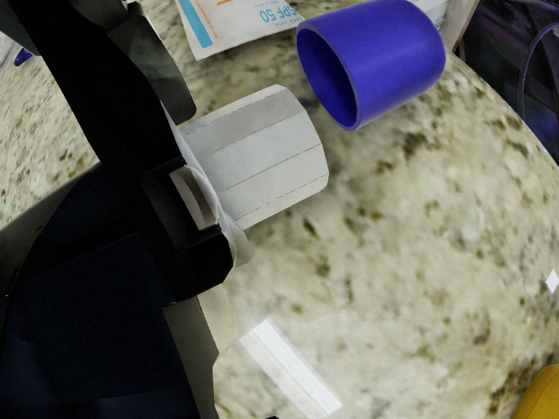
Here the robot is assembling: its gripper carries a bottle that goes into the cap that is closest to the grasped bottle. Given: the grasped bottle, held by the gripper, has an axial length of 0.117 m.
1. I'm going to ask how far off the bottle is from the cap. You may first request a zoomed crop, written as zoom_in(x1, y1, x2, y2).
zoom_in(140, 0, 440, 300)
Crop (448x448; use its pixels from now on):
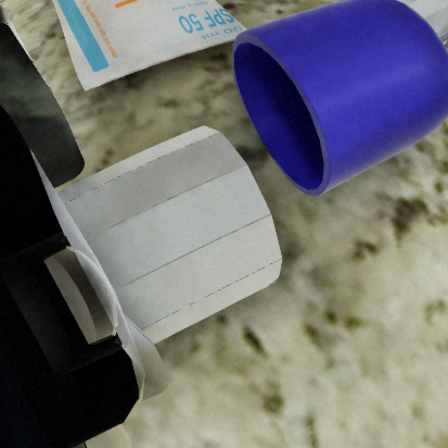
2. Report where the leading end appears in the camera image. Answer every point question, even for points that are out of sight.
(236, 205)
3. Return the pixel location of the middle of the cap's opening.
(276, 117)
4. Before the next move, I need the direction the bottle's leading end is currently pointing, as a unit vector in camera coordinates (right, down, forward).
[0.89, -0.46, 0.09]
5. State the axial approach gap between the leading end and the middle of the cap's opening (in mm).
16.7
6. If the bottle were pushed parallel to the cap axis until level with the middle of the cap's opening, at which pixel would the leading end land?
(310, 167)
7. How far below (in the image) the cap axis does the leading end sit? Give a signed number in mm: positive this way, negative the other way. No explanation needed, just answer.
12.2
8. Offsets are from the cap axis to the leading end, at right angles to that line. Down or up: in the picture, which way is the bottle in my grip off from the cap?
down
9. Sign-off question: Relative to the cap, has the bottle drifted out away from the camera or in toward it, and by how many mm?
In toward the camera, 4.7 mm
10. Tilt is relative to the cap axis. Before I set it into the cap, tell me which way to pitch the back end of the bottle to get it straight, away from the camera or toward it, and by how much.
Away from the camera by 7°
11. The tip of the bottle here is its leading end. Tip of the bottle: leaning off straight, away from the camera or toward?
Away
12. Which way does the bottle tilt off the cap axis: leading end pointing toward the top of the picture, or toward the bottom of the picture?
down
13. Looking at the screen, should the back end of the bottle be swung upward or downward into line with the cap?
downward
